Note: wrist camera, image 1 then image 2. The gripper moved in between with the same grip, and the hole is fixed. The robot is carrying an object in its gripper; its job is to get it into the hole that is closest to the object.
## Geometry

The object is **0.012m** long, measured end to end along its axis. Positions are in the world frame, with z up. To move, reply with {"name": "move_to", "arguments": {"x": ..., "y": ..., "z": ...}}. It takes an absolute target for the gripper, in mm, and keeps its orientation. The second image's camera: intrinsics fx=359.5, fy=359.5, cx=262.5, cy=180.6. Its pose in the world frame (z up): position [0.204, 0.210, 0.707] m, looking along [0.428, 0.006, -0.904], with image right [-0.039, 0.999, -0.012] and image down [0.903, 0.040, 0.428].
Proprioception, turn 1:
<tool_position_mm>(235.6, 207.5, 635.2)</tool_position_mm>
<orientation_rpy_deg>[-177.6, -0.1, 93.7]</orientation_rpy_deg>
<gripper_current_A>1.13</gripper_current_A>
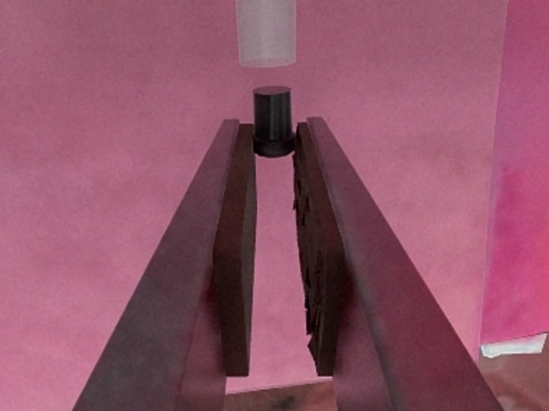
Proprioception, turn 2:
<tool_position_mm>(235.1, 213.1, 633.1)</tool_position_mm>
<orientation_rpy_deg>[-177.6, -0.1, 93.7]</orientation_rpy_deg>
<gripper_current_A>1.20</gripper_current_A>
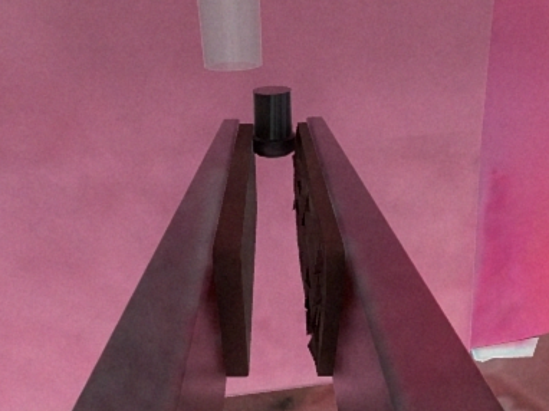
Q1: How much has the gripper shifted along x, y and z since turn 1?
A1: (-0.5, 5.6, -2.1)

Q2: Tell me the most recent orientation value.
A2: [-177.6, -0.1, 93.7]
